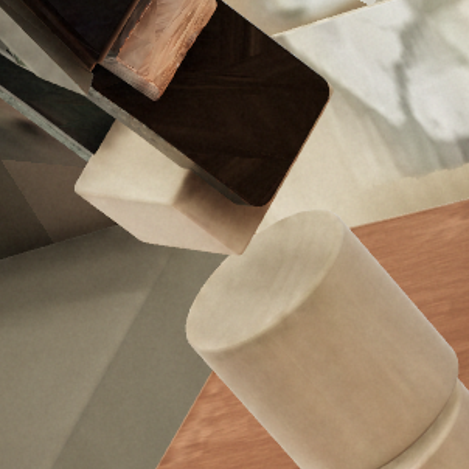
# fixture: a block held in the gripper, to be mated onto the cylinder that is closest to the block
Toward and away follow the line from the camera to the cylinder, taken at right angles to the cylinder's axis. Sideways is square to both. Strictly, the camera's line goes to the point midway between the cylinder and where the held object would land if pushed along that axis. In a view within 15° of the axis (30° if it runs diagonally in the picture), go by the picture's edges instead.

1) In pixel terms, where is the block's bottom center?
(239, 165)

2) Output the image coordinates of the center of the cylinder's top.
(261, 277)

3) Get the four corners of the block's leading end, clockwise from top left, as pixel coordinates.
(236, 77), (341, 85), (242, 258), (140, 243)

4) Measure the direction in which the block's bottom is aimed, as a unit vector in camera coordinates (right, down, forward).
[0.71, 0.52, 0.48]

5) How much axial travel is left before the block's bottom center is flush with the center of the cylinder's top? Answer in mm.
15.3 mm

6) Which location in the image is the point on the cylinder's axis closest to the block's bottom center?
(198, 205)

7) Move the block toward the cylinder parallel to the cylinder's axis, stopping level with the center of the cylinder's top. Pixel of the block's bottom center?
(302, 237)

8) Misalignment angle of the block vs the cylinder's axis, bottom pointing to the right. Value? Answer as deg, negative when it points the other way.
11

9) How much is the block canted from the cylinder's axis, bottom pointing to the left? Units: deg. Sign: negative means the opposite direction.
-11

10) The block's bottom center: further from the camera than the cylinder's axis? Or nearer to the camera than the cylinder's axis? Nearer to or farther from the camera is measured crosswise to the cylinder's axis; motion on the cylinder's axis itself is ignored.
further

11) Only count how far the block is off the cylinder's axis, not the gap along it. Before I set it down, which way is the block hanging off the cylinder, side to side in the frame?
Right

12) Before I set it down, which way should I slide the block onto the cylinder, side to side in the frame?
Left

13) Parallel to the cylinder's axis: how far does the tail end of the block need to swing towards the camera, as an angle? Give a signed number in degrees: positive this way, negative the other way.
-4

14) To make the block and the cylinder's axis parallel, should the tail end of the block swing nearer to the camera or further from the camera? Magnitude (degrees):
further, 4 degrees

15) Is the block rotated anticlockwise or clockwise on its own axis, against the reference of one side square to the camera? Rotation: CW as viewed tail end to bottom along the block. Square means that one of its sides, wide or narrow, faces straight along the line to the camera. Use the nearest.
anticlockwise
